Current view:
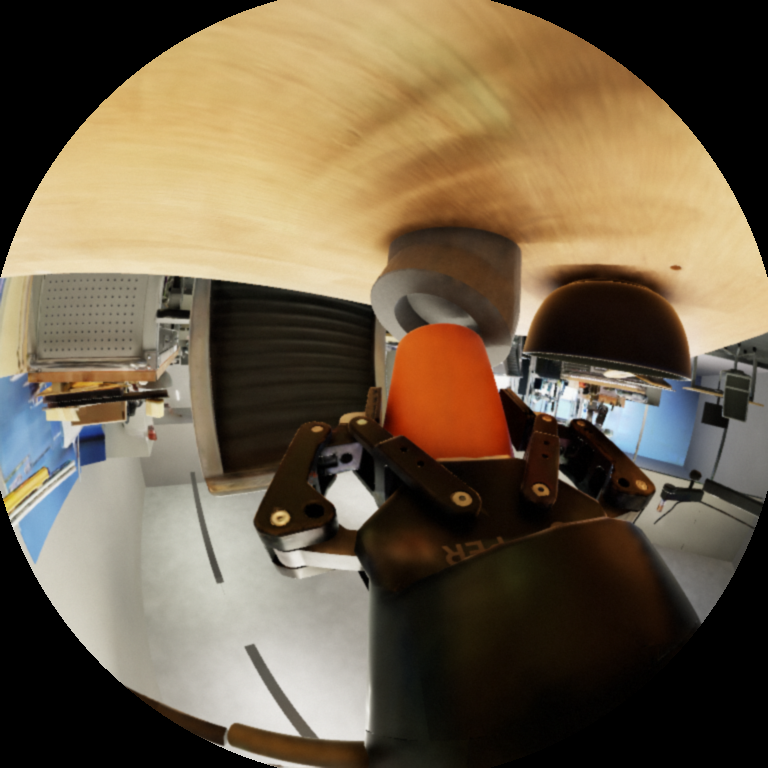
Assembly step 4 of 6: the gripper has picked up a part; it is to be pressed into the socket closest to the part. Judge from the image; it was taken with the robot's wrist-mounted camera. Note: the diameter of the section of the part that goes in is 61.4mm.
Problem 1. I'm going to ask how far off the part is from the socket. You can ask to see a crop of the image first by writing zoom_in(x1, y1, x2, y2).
zoom_in(270, 220, 550, 500)
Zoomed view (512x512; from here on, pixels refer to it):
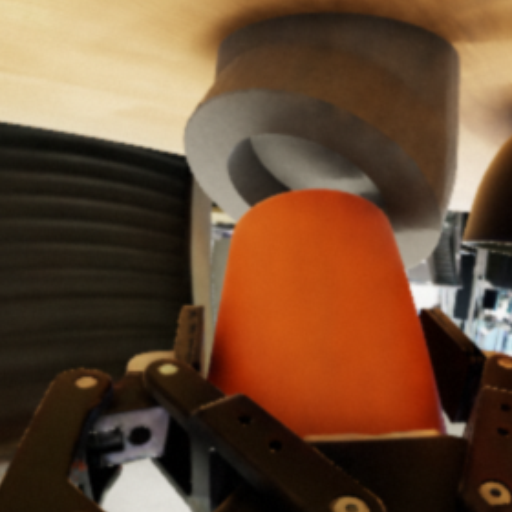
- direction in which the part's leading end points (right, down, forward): [0.04, -0.91, 0.41]
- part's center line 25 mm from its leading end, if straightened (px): (283, 289)

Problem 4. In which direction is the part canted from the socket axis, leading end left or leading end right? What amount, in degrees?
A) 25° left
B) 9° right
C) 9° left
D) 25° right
A

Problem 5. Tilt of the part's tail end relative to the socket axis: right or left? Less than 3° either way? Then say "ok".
right
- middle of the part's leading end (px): (311, 231)

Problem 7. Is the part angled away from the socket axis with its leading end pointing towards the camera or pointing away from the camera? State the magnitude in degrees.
7° away

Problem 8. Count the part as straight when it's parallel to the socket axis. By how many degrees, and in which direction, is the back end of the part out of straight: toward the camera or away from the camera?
7°, toward the camera
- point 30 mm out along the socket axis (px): (273, 261)
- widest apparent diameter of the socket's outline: 174 px
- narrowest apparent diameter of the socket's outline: 93 px

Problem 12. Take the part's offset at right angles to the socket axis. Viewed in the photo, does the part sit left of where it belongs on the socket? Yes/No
No

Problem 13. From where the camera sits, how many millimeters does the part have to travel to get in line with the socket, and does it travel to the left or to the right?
7 mm, to the left
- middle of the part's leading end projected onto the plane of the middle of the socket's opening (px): (325, 200)
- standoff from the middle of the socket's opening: 14 mm
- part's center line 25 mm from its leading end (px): (315, 294)
